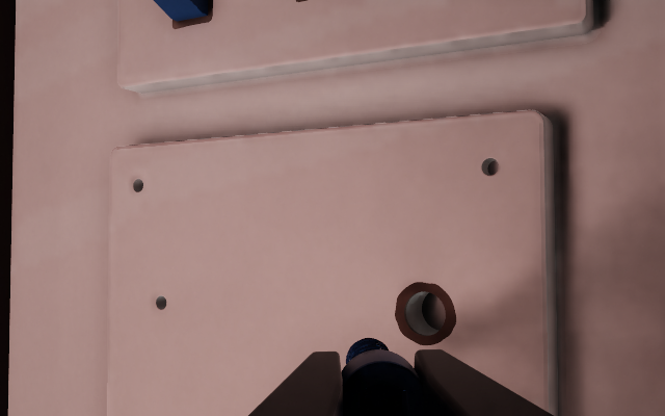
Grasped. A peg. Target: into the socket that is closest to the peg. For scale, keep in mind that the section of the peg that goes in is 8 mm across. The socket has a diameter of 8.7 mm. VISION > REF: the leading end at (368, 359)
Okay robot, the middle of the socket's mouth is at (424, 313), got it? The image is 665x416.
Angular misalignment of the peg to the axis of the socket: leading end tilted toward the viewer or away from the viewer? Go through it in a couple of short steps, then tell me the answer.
Leading end at (368, 359)
20 mm back along its center line: (377, 390)
If it were straight, that would be at (312, 378)
The difference has a component of 51.2 px toward the viewer
At about 5.77 px/mm, that's 51.2 / 5.77 = 8.9 mm
Its rear end leans asin(8.9 / 20) = 26° that way, so its leading end points away from the viewer
So: Away
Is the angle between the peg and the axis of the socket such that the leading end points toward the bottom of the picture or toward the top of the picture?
Up
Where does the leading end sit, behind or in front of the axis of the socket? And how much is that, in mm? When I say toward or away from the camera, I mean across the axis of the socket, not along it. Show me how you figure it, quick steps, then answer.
Leading end at (368, 359), socket at (424, 313)
Gap along the axis ≈ 20.1 mm
Pushed straight in, it lands at (410, 345)
Its miss has a component of 22.5 px away from the viewer
Scale that way ≈ 4.59 px/mm
Offset = 22.5 / 4.59 = 4.9 mm
So: Behind, 4.9 mm
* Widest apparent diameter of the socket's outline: 45 px
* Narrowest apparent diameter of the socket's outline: 40 px
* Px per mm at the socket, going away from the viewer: 4.6
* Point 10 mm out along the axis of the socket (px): (405, 318)
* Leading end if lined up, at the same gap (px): (383, 323)
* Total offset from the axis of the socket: 7.2 mm
